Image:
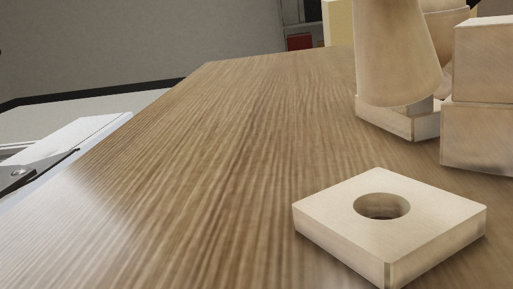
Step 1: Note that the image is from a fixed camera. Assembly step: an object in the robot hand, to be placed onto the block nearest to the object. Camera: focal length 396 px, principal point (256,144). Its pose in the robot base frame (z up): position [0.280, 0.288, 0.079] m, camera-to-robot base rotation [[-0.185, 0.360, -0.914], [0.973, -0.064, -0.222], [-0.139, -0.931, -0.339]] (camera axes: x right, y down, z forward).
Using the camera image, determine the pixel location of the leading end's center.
(398,84)
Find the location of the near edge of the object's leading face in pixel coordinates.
(402,106)
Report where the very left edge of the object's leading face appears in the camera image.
(357,92)
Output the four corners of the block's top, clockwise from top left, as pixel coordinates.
(289,204), (377,166), (489,206), (389,265)
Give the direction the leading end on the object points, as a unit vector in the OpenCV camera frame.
[0.35, 0.77, 0.53]
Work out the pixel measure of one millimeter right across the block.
3.2
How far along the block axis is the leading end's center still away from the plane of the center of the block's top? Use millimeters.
39.7 mm
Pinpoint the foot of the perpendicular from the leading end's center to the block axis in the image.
(378,87)
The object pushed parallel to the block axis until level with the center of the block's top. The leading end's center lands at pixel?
(400,202)
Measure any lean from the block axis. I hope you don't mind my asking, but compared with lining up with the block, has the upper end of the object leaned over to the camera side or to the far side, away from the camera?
Camera side
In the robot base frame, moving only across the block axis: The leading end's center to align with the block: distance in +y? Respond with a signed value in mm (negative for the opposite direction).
-6.0
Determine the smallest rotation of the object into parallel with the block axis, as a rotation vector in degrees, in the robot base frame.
[-10, -16, 0]
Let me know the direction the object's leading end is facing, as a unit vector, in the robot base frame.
[-0.28, 0.18, -0.95]
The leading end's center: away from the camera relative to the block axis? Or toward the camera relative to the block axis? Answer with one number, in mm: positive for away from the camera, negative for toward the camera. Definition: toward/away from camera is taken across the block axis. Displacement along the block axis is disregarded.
+2.4
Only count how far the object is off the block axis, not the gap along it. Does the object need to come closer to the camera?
Yes.
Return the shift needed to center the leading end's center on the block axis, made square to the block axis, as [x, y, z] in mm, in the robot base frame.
[1.7, -6.0, 0.0]
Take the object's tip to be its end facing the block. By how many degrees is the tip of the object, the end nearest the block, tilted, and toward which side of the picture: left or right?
8° to the right
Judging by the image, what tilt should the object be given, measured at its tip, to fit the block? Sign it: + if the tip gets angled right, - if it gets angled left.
-8°
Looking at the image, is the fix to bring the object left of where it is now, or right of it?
The fix is to bring it left.
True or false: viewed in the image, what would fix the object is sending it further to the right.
False
